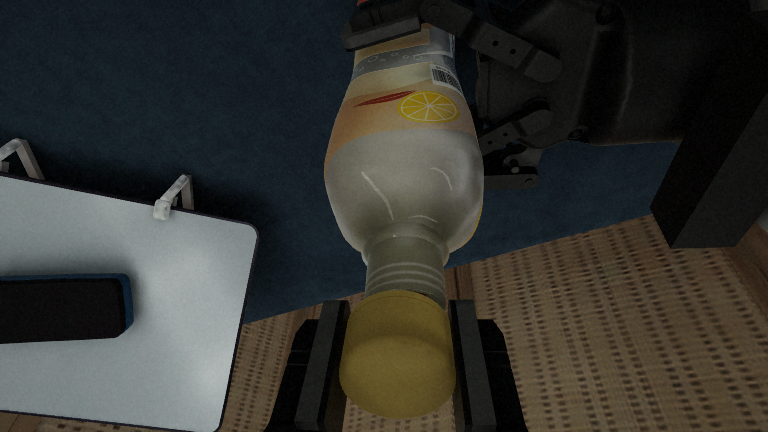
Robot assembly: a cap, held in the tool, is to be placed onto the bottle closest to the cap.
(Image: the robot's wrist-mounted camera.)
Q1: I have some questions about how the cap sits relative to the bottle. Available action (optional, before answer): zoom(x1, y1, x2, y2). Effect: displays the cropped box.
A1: zoom(290, 230, 490, 430)
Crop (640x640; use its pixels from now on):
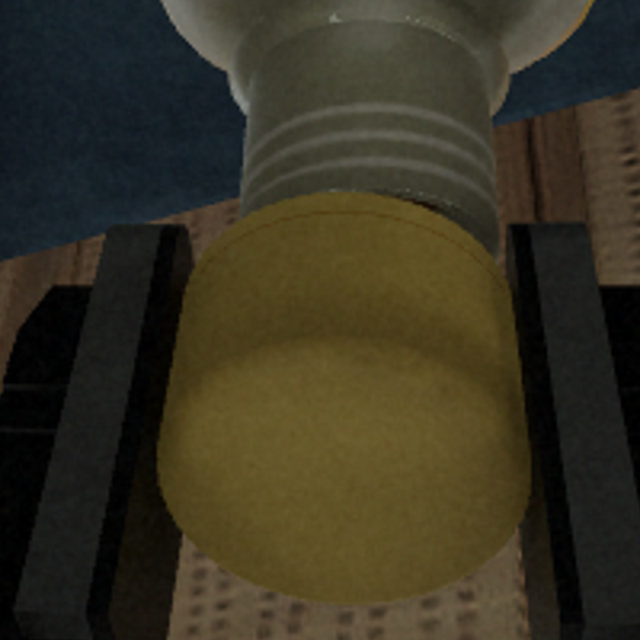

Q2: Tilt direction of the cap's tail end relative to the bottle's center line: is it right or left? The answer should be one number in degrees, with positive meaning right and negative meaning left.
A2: -1

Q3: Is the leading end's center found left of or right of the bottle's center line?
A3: Left

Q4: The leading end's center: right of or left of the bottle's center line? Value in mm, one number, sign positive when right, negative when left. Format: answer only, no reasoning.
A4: -2

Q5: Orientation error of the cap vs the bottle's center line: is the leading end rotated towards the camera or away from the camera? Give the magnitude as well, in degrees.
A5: Away, 19°

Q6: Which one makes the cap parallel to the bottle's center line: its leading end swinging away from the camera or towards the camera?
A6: Towards

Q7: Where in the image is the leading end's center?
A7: (348, 321)

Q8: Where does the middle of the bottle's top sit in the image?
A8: (368, 256)

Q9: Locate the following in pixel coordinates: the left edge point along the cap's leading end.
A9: (183, 316)

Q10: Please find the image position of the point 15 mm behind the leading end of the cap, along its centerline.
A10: (343, 453)

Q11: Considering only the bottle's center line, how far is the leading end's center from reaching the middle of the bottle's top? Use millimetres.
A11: 8 mm

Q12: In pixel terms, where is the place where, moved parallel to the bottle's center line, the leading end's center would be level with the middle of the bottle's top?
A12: (349, 246)

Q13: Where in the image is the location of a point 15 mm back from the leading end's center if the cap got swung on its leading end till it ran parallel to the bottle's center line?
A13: (345, 486)
